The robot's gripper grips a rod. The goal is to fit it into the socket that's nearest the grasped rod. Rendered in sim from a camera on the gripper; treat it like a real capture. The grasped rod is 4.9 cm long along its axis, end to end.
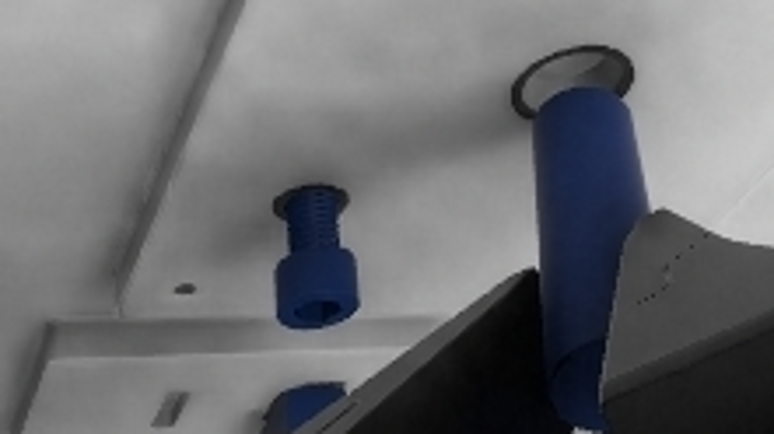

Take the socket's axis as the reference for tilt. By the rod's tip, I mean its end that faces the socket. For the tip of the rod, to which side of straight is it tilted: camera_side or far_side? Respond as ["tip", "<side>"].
["tip", "far_side"]

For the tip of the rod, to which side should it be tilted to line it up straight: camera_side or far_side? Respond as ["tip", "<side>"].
["tip", "camera_side"]

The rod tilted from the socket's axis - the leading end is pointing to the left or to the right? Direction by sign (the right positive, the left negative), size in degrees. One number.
5

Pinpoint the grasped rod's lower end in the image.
(582, 126)

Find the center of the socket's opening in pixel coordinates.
(573, 86)

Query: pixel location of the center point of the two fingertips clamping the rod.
(611, 260)

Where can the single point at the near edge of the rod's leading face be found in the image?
(573, 85)

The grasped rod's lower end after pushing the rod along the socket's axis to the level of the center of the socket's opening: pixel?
(571, 85)
